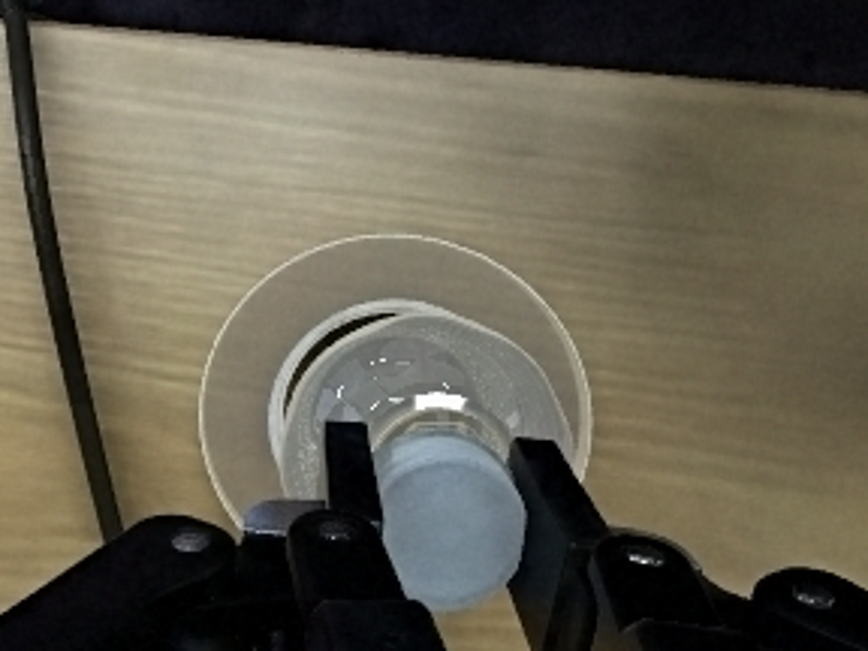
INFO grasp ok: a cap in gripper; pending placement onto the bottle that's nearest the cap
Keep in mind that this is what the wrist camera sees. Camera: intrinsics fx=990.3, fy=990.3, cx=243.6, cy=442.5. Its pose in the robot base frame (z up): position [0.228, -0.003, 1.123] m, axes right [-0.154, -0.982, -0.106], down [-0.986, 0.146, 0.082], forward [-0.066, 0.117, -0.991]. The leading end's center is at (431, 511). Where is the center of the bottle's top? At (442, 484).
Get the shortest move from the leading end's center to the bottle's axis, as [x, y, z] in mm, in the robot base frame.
[3.6, -2.8, 0.0]
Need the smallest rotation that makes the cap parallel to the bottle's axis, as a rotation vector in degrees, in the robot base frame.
[-3, 11, 0]
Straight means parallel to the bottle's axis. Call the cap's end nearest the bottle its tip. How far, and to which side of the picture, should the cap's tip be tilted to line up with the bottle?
5° to the right
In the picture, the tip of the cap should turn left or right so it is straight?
right
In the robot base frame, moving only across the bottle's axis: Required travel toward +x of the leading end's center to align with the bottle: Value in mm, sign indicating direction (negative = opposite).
3.6
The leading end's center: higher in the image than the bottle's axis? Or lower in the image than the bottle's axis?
Lower
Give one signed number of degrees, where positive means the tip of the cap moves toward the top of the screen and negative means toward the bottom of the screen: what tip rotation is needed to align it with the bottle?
-10
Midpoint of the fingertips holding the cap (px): (428, 481)
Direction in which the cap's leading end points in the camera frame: [0.03, -0.26, 0.97]
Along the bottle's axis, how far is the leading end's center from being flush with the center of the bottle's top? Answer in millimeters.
Hard to tell when looking along the axis: probably 0 to 17 mm. A look from the side would settle it.
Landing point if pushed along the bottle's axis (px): (429, 506)
